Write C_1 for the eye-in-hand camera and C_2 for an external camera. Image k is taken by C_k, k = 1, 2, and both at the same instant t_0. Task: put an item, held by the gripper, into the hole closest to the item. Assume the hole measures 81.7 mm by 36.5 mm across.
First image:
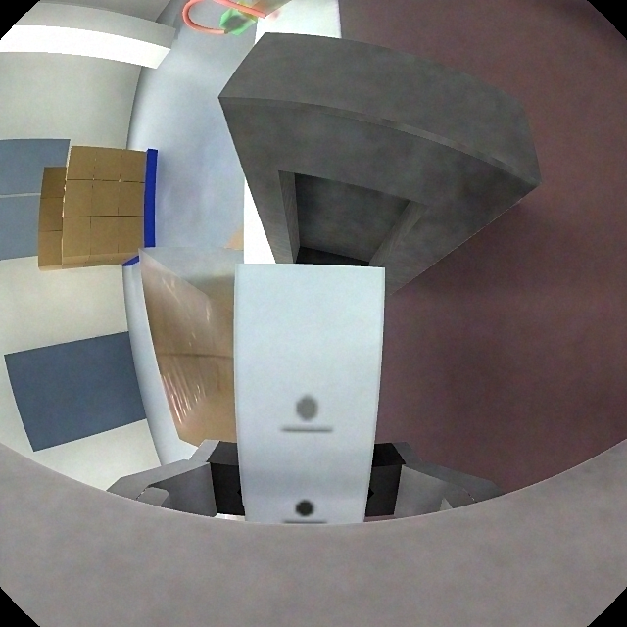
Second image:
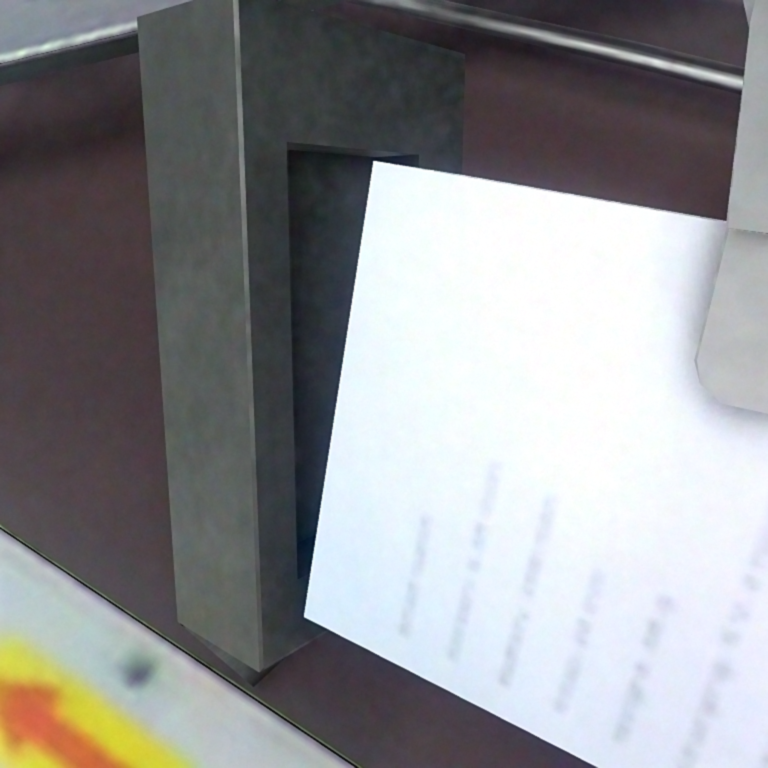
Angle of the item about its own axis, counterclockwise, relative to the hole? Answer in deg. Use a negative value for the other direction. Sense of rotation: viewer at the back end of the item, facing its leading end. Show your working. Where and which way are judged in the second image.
Across its leading end, its midline runs from (353, 578) to (423, 168)
Matched to the hole, that would run from (356, 575) to (420, 168)
So it's rolled about 2° clockwise
Answer: -2
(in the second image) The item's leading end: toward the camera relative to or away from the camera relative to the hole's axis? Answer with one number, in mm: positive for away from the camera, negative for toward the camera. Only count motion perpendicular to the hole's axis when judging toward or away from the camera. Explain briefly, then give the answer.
The second image: leading end at (385, 391), hole at (359, 361)
The first image: leading end at (308, 278), hole at (338, 246)
Let g be the gap along the axis, d the offset away from the second image's camera, and s the offset downward in the second image
s ≈ 4.7 mm
In the second image it looks 5.5 mm out along the axis: 0.75 g + 0.66 d - 0.01 s = 5.5
In the first image it looks -7.9 mm across the axis (right is positive): 0.95 d - 0.31 s = -7.9
Solving: g = 13.4 mm, d = -6.8 mm
Answer: -6.8
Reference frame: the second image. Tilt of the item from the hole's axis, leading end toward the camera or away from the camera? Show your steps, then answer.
If it were straight, the item would be seen about 51° from end-on
It's seen about 65° from end-on
Its back end leans 65 - 51 = 14° away from the camera, so its leading end points toward the camera
Answer: toward
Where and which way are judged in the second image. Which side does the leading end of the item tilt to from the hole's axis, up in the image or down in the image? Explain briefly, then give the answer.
Leading end at (385, 391)
50 mm back along its center line: (666, 484)
If it were straight, that would be at (658, 448)
The difference has a component of 36.2 px down in the image
At about 6.84 px/mm, that's 36.2 / 6.84 = 5.3 mm
Its back end leans asin(5.3 / 50) = 6° that way, so its leading end points up in the image
Answer: up
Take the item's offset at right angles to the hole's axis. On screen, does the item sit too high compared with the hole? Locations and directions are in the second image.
No
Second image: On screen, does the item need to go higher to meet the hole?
Yes
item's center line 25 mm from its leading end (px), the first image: (306, 348)
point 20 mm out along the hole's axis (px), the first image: (326, 299)
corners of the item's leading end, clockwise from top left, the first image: (235, 263), (385, 267), (341, 286), (273, 284)
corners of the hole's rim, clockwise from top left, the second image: (286, 141), (418, 154), (413, 521), (297, 579)
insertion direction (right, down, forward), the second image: [-0.76, -0.15, 0.63]
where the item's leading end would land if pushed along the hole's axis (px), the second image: (332, 380)
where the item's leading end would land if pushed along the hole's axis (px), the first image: (316, 244)
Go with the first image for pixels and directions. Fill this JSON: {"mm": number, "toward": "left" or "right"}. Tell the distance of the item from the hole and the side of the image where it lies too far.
{"mm": 7.8, "toward": "left"}
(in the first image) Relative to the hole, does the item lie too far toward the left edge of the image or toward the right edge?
It lies too far toward the left edge.
